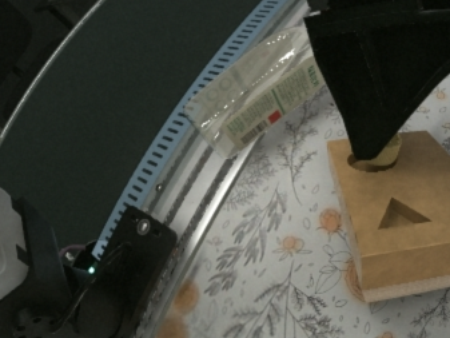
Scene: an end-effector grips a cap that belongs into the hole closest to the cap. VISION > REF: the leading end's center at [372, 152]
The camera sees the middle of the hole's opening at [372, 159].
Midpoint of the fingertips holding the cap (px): [385, 146]
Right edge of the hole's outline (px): [397, 159]
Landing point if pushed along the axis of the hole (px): [372, 159]

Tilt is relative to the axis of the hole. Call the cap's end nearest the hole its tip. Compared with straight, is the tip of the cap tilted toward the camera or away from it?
The tip is tilted 5° away from the camera.

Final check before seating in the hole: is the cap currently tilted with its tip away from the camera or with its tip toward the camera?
It is tilted with its tip 5° away from the camera.

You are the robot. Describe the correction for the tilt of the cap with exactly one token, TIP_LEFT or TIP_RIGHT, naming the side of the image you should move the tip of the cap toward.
TIP_RIGHT

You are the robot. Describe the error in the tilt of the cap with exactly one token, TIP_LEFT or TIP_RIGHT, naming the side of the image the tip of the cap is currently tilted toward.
TIP_LEFT
